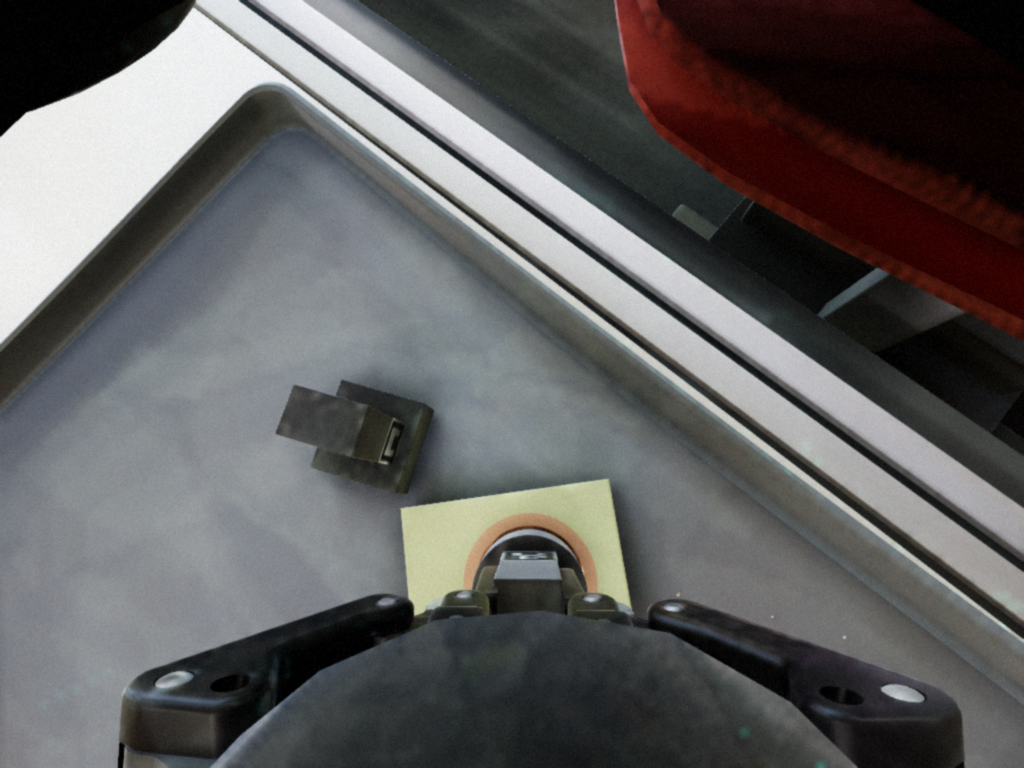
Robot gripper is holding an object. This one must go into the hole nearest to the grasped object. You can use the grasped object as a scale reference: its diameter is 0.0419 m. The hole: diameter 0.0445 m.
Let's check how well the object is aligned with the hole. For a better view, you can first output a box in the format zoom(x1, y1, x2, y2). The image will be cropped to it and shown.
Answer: zoom(430, 450, 640, 660)
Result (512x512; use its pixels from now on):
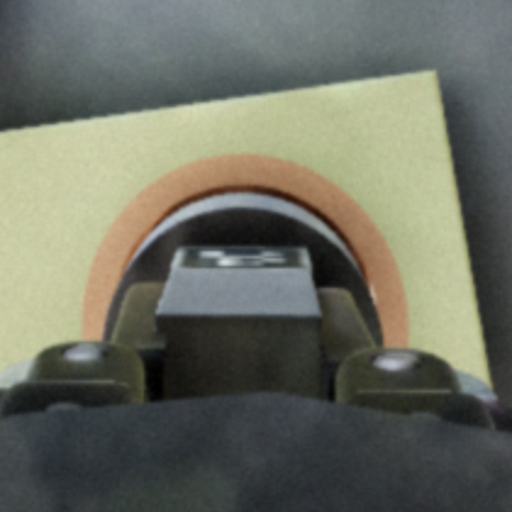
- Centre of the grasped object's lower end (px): (243, 326)
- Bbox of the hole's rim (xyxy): [112, 185, 377, 465]
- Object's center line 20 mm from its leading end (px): (242, 355)
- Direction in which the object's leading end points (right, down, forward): [0.04, 0.16, 0.99]
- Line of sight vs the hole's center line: 9°

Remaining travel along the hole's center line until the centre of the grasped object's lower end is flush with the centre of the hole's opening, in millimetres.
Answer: Hard to tell from nearly end-on: roughly 0 to 16 mm. A look from the side would help.
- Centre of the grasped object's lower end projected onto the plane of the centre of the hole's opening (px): (245, 320)
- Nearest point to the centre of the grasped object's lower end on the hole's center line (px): (242, 328)

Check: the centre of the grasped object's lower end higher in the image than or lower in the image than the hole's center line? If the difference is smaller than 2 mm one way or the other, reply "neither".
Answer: neither

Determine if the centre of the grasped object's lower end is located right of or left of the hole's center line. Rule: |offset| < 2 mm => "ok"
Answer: ok

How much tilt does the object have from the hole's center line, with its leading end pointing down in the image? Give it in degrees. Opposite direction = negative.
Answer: -3

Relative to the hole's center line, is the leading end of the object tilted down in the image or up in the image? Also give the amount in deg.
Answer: 3° up

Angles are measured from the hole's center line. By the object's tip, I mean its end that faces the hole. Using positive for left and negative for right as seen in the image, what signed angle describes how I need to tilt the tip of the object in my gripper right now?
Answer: -2°
